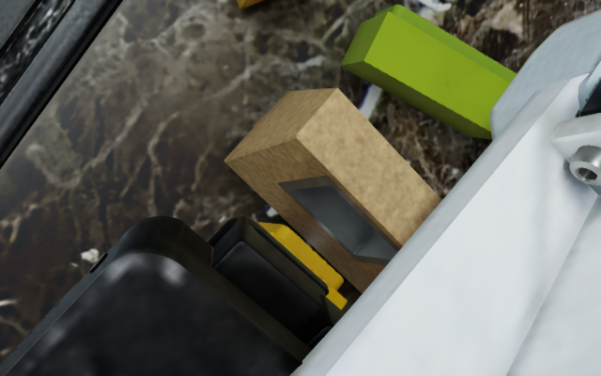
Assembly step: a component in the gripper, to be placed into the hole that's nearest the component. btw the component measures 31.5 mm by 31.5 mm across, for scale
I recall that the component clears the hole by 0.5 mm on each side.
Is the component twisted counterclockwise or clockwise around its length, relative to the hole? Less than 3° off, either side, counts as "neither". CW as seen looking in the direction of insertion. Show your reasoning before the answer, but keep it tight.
Across its leading end, its midline runs from (269, 222) to (328, 276)
Matched to the hole, that would run from (269, 222) to (329, 277)
So it's rolled about 1° clockwise
Answer: neither
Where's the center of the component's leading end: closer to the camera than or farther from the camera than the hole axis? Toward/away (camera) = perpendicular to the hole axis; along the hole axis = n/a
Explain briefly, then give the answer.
Leading end at (300, 250), hole at (343, 223)
Gap along the axis ≈ 14.3 mm
Pushed straight in, it lands at (327, 215)
Its miss has a component of 3.9 px farther from the camera
Scale that way ≈ 0.91 px/mm
Offset = 3.9 / 0.91 = 4.3 mm
Answer: farther
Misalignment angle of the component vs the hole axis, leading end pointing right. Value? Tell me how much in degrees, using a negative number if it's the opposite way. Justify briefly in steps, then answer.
Leading end at (300, 250)
10 mm back along its center line: (280, 275)
If it were straight, that would be at (279, 275)
The difference has a component of 0.4 px right
At about 3.28 px/mm, that's 0.4 / 3.28 = 0.1 mm
Its back end leans asin(0.1 / 10) = 1° that way, so its leading end points left
Answer: -1
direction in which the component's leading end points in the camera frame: [0.61, -0.74, 0.28]
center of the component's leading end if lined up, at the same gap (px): (315, 259)
